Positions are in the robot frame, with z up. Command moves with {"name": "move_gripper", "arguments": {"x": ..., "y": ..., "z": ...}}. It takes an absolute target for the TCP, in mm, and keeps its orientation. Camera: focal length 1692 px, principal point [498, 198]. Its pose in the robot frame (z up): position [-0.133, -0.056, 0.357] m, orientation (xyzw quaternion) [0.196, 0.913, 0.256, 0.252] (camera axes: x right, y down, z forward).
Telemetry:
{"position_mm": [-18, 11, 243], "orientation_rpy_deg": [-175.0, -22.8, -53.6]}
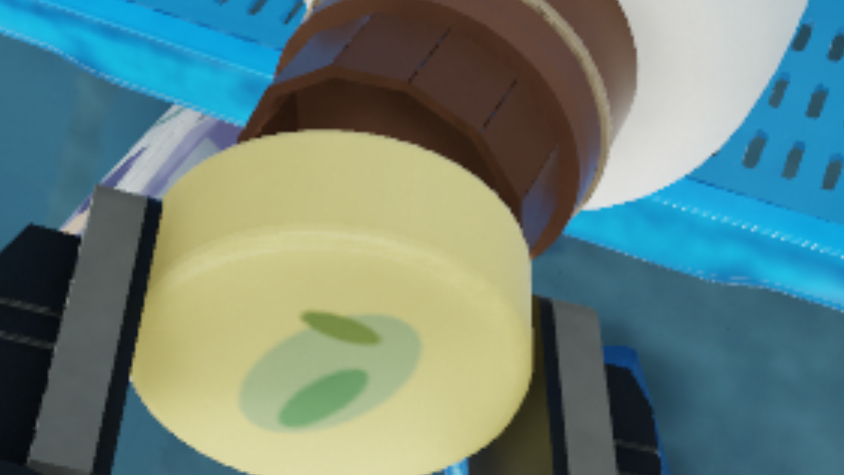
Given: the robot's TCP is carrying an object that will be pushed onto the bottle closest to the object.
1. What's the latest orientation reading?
[-175.0, -22.8, -53.6]
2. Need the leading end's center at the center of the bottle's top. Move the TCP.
{"name": "move_gripper", "arguments": {"x": -18, "y": 11, "z": 232}}
